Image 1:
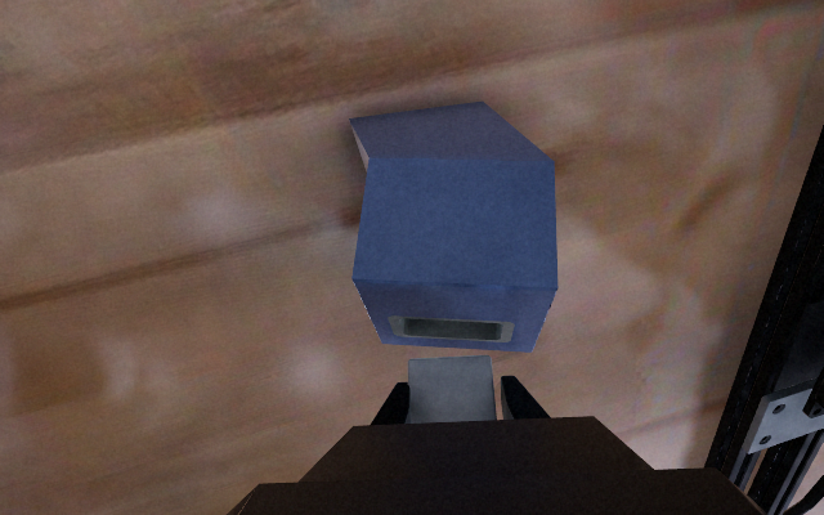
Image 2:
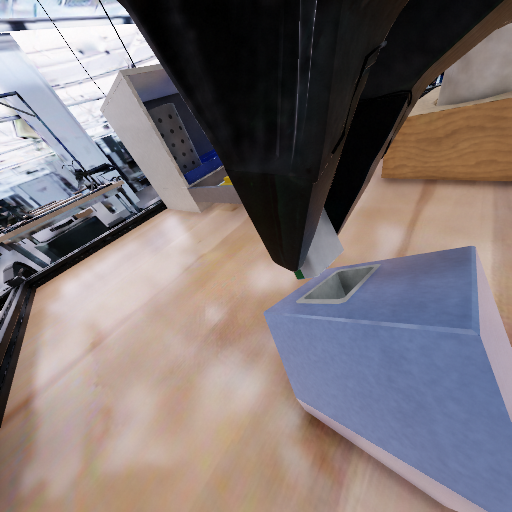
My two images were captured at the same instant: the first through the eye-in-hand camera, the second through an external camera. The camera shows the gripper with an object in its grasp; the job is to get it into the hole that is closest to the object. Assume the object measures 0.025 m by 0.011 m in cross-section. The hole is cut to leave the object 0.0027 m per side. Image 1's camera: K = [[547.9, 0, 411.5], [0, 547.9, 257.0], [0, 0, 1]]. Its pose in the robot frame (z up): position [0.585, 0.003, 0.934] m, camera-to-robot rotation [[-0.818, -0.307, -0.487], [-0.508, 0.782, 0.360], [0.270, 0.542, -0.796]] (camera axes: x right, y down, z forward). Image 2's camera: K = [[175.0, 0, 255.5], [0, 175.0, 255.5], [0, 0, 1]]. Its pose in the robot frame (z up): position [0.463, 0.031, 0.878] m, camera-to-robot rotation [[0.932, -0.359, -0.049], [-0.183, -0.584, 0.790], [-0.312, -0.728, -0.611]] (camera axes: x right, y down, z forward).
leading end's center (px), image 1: (449, 360)
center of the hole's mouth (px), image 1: (451, 329)
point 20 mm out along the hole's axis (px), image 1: (447, 395)
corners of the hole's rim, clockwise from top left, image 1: (398, 318), (503, 323), (500, 340), (404, 335)
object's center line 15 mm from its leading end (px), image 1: (452, 410)
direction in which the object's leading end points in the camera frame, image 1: [-0.03, -0.91, 0.41]
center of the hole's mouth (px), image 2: (339, 282)
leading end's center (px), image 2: (322, 265)
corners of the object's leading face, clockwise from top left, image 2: (296, 281), (324, 256), (345, 250), (318, 277)
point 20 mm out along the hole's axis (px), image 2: (322, 235)
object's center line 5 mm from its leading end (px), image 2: (316, 254)
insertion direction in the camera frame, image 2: [0.36, 0.93, 0.02]
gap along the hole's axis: 0.81 cm
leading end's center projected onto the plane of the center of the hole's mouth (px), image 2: (328, 283)
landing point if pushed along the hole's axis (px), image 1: (450, 334)

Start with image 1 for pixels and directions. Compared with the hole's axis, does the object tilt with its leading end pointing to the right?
no

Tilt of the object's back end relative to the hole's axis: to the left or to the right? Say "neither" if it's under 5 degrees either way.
right

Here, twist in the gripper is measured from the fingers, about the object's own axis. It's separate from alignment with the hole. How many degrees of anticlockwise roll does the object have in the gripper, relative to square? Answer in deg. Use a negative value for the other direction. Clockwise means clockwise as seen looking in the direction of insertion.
2

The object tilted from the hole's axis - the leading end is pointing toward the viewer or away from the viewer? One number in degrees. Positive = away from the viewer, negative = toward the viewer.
-1

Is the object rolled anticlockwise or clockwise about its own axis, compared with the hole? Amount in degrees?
0 degrees

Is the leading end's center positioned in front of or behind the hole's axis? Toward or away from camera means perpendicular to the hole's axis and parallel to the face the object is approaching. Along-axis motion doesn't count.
behind

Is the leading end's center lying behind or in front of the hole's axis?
behind
